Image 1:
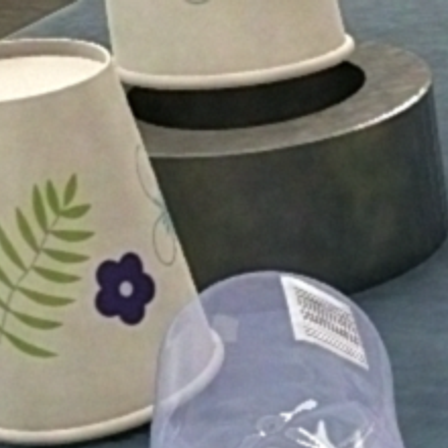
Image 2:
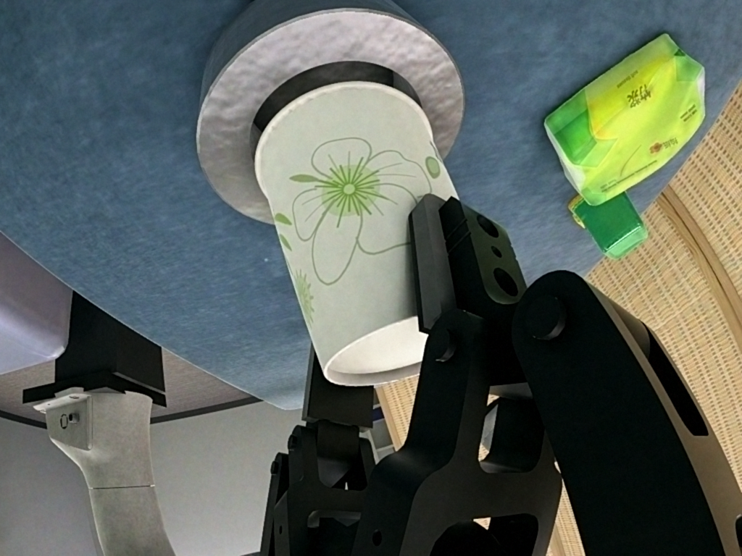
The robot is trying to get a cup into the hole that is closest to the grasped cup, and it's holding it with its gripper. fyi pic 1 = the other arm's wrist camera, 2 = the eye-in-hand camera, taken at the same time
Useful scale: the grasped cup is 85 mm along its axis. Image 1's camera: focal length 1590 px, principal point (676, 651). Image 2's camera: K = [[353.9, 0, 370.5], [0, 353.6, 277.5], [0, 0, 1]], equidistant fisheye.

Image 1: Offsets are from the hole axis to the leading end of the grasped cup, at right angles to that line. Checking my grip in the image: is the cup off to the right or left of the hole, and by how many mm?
Left, 2 mm
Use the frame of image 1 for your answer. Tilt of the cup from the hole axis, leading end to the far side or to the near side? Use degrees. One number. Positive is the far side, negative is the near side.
-4
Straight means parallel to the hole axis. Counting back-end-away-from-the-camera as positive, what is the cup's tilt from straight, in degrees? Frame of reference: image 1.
4 degrees
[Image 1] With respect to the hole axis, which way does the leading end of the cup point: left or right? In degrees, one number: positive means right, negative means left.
-1
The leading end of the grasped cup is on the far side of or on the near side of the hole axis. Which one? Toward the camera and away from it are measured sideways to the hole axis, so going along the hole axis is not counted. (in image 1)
near side
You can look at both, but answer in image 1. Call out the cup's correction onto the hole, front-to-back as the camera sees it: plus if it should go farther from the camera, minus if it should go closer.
+4 mm
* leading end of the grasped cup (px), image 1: (229, 62)
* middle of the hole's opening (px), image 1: (241, 89)
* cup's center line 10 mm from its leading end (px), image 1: (223, 28)
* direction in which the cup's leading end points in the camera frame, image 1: [0.05, 0.84, 0.54]
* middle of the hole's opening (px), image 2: (339, 141)
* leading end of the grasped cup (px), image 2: (345, 162)
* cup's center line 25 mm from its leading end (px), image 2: (360, 203)
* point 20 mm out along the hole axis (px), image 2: (351, 172)
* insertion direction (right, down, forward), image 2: [-0.29, -0.85, 0.45]
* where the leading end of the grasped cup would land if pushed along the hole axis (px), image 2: (340, 148)
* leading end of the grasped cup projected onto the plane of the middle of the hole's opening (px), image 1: (236, 93)
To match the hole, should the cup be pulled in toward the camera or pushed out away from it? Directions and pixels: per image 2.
Pulled in
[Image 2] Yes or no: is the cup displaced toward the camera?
No
